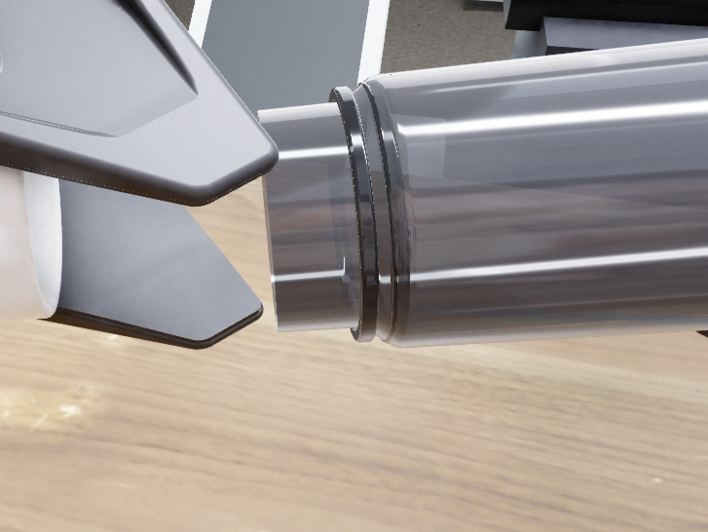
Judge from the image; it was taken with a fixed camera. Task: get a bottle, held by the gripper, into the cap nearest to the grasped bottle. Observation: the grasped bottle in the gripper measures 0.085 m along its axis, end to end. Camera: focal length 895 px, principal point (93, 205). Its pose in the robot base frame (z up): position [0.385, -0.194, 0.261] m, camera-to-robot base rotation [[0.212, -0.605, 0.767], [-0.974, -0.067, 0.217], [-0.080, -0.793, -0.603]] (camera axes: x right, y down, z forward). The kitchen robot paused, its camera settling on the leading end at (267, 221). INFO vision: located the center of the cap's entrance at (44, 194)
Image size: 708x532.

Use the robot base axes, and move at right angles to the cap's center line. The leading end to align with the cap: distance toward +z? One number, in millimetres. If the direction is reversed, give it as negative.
2.0

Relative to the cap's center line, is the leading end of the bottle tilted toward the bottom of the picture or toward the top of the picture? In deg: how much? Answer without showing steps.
down, 1°

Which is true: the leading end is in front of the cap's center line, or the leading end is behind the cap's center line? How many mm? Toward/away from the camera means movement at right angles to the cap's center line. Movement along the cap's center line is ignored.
in front, 4.8 mm

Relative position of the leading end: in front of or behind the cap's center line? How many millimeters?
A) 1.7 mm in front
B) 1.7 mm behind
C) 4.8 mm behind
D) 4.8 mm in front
D

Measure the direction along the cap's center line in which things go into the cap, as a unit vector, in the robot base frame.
[-0.19, 0.98, -0.04]

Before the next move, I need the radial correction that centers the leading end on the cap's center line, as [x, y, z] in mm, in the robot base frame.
[7.4, 1.5, 2.0]

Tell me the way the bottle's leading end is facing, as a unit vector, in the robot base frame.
[-0.13, 0.99, -0.10]

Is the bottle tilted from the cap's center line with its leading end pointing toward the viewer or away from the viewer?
away

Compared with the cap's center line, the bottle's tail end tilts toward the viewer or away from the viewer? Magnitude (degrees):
toward, 5°

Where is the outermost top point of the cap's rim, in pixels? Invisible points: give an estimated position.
(35, 83)

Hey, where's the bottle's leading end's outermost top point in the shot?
(257, 110)

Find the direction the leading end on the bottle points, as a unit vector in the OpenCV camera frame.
[-0.98, 0.09, 0.17]

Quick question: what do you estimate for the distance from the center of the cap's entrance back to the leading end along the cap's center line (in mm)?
31.0 mm

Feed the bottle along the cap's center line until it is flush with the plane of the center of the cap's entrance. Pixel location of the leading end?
(42, 238)
